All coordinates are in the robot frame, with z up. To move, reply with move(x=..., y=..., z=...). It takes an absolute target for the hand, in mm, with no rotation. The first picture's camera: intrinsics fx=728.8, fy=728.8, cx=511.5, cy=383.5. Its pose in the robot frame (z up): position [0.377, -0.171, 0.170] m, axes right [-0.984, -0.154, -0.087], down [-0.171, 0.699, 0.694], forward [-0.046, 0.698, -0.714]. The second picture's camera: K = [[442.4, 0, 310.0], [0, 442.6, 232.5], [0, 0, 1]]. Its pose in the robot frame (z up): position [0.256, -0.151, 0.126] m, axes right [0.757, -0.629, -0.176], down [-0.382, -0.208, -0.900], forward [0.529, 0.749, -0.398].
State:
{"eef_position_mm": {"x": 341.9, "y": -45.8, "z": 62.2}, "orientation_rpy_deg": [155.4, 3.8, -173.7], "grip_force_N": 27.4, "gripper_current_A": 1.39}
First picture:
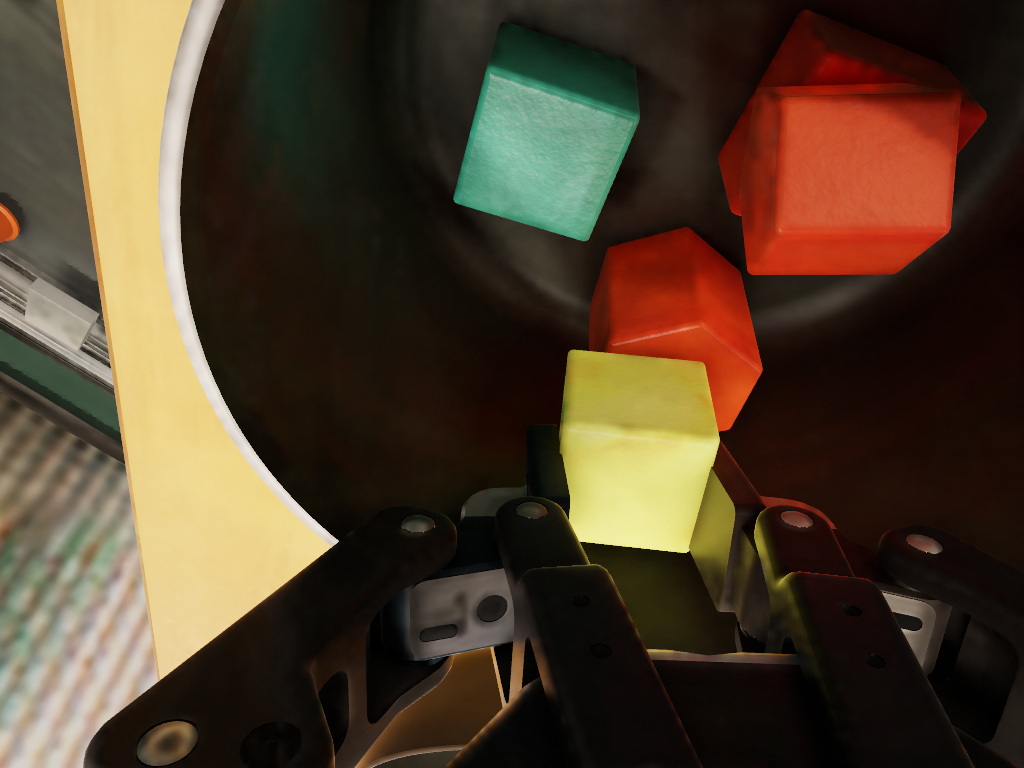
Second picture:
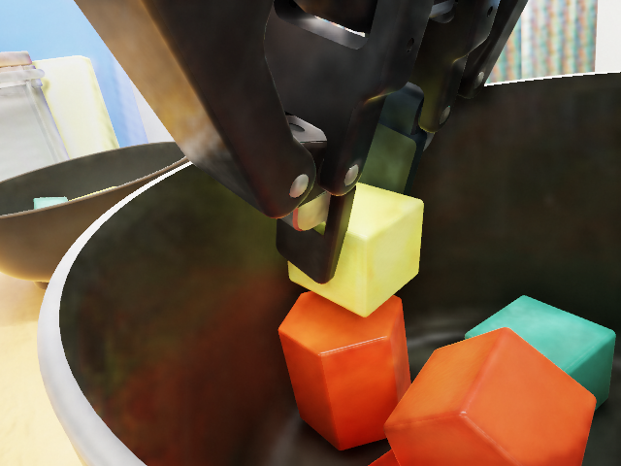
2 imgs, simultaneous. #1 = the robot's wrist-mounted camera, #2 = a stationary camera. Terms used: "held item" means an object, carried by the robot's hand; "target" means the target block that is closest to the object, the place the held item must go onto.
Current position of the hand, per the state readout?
{"x": 341.9, "y": -45.8, "z": 62.2}
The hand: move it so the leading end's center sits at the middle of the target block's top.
move(x=331.2, y=-49.0, z=55.4)
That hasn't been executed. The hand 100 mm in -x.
move(x=241.9, y=-45.8, z=62.2)
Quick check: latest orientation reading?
[155.4, 3.8, -173.7]
